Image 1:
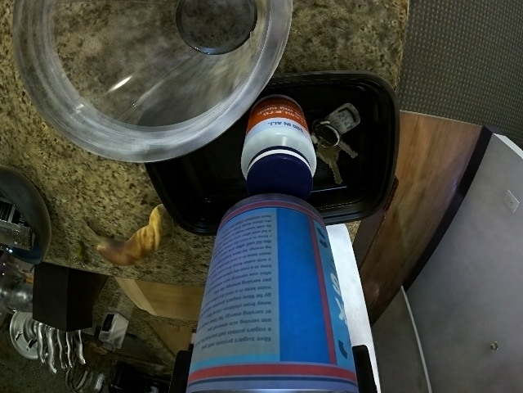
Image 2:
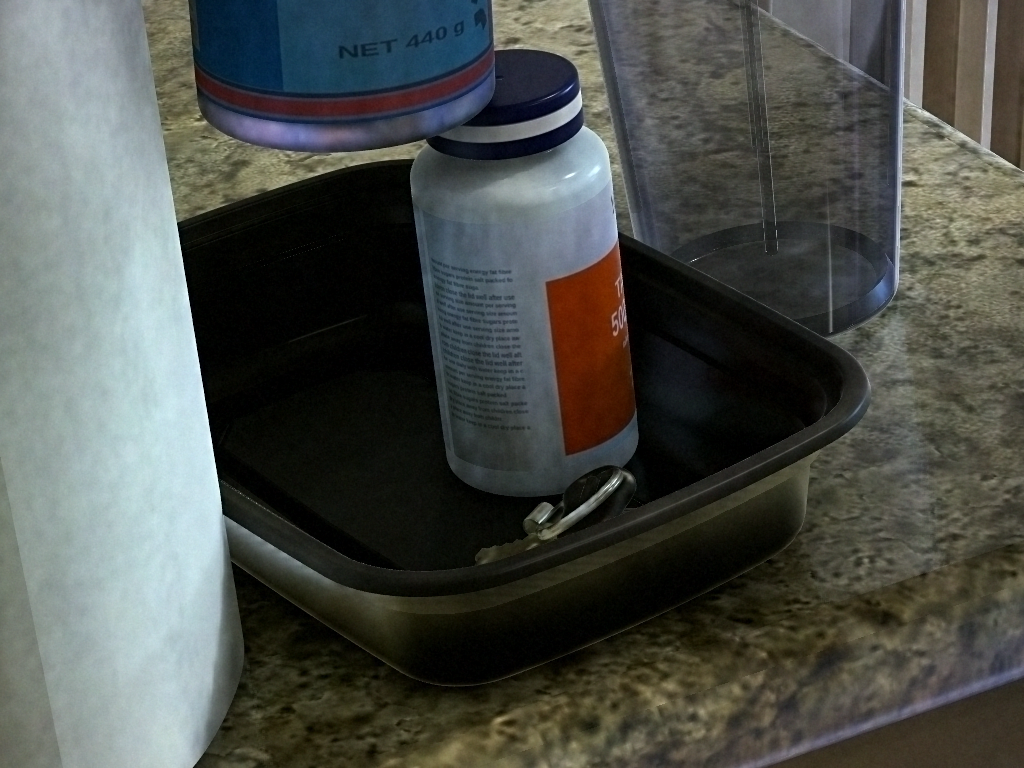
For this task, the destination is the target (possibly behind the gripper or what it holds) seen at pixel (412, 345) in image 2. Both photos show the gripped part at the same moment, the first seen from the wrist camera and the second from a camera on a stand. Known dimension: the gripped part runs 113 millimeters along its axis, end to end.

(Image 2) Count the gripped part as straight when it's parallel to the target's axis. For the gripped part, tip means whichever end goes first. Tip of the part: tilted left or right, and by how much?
Left by 4°
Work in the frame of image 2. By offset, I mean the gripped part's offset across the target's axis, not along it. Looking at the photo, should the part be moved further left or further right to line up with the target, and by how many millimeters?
Further right, 8 mm
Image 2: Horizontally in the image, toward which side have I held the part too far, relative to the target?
The left.
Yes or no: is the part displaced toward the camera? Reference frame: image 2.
Yes
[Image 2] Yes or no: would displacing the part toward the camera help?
No
